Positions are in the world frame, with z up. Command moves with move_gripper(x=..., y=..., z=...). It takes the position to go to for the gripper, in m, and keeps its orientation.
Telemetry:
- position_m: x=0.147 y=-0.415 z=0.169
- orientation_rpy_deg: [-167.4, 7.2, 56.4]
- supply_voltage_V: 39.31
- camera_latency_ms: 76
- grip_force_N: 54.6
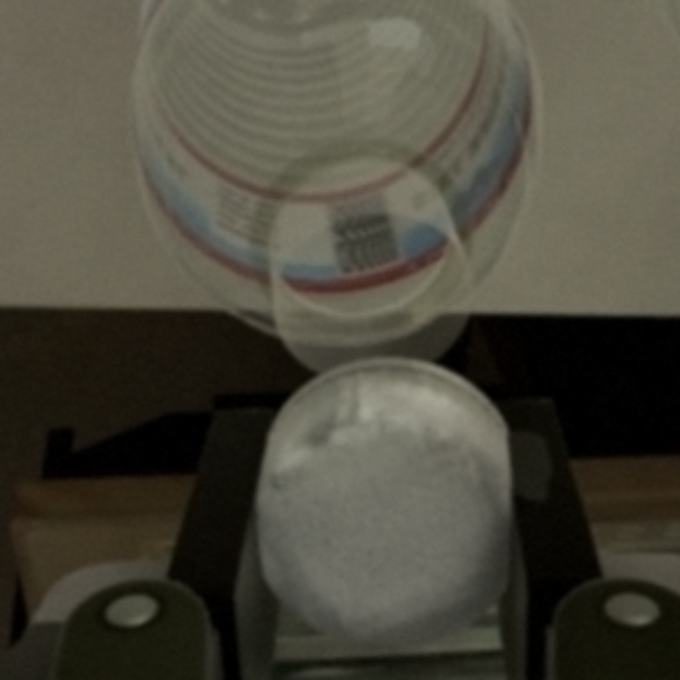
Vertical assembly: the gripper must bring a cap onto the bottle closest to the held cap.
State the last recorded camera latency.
76 ms
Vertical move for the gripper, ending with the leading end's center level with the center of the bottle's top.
move_gripper(x=0.147, y=-0.415, z=0.134)
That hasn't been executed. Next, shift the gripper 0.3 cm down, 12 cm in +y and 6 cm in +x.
move_gripper(x=0.207, y=-0.295, z=0.166)
